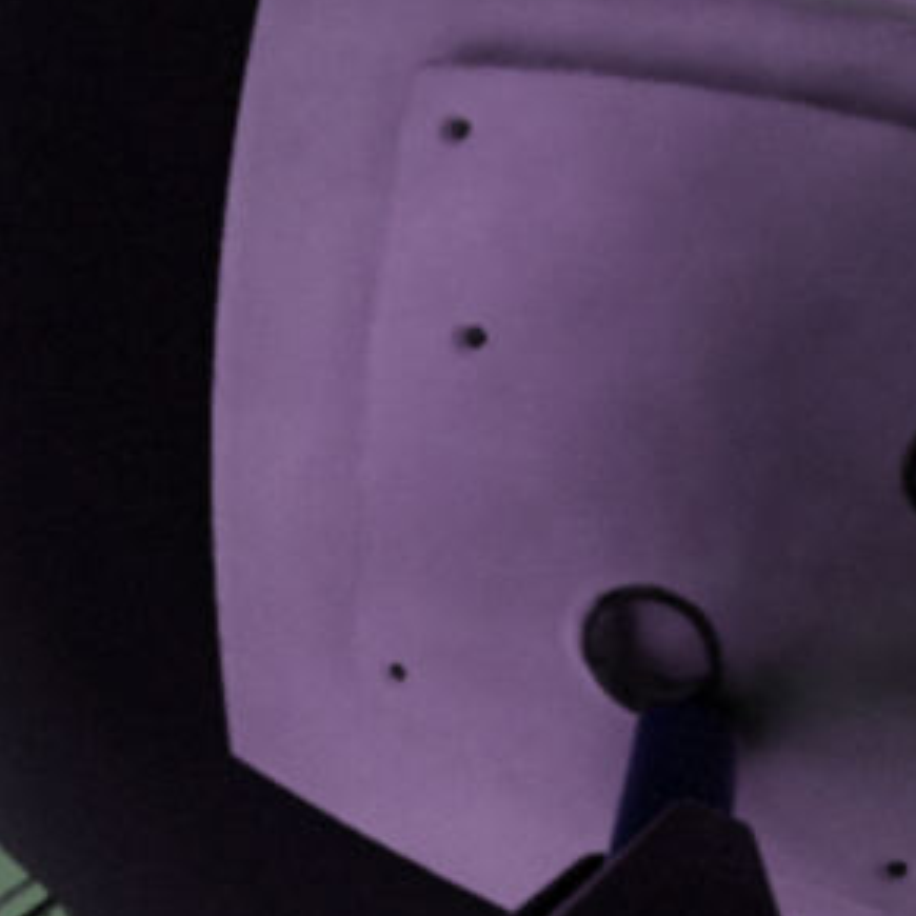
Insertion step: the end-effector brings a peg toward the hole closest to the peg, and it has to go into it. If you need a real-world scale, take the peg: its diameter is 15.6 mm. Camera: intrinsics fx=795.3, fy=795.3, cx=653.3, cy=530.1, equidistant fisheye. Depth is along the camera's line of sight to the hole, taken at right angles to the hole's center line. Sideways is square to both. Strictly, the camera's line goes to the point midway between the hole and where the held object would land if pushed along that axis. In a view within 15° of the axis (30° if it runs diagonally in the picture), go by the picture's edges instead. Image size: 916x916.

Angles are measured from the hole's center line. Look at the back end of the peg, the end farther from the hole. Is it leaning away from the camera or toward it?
Away

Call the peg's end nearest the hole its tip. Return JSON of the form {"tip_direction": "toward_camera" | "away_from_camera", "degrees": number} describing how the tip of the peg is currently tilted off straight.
{"tip_direction": "toward_camera", "degrees": 4}

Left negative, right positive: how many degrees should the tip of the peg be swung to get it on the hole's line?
16°

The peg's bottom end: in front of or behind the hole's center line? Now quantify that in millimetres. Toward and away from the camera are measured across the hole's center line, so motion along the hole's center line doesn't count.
behind, 6.7 mm

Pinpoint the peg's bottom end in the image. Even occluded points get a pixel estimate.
(687, 736)

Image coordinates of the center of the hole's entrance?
(651, 654)

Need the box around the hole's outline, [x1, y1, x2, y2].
[598, 600, 706, 704]

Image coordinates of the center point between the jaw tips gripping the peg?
(659, 843)

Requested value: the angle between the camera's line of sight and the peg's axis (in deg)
45°

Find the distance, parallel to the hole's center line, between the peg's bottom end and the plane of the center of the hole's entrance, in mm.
2.7 mm

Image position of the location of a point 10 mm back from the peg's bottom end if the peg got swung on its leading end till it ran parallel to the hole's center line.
(665, 774)

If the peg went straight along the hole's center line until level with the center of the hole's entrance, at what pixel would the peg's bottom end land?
(693, 727)
